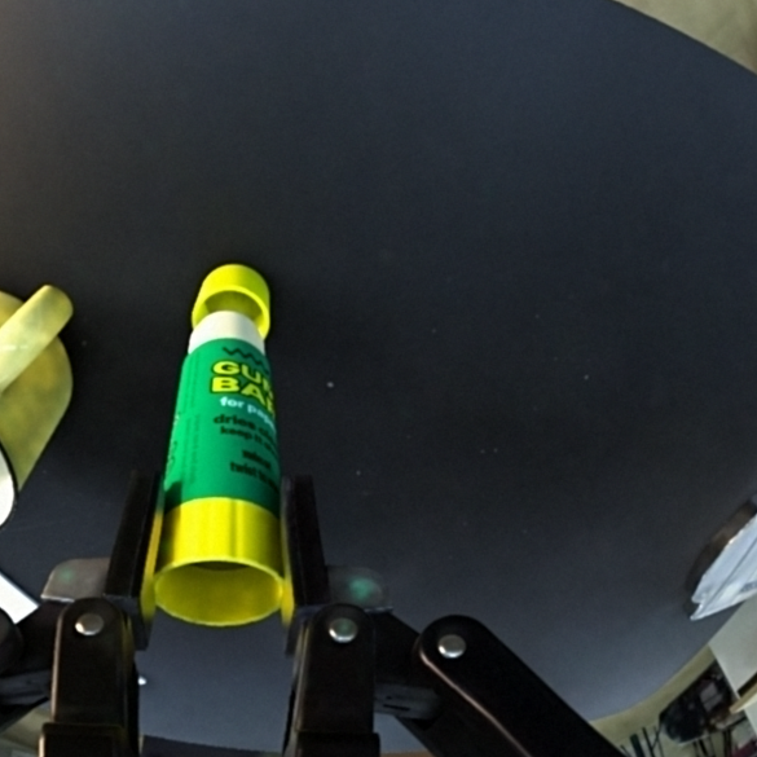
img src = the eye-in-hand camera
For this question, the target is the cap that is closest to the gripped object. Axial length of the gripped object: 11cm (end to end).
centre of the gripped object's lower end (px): [227, 339]
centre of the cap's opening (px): [230, 322]
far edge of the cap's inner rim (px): [224, 352]
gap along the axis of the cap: 12.5 mm
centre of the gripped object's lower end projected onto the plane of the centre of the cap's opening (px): [229, 325]

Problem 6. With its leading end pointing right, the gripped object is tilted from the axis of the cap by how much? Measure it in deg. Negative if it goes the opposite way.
-4

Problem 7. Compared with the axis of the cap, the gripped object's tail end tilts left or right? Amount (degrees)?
right, 4 degrees

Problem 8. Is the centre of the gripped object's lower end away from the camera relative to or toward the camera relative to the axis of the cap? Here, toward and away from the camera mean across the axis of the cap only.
away

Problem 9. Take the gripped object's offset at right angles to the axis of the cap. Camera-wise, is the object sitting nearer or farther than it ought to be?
farther

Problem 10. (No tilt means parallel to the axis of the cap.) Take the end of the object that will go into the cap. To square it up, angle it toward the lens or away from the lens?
Away from the lens

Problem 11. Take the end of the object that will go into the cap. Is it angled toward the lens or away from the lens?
Toward the lens
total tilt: 6 degrees
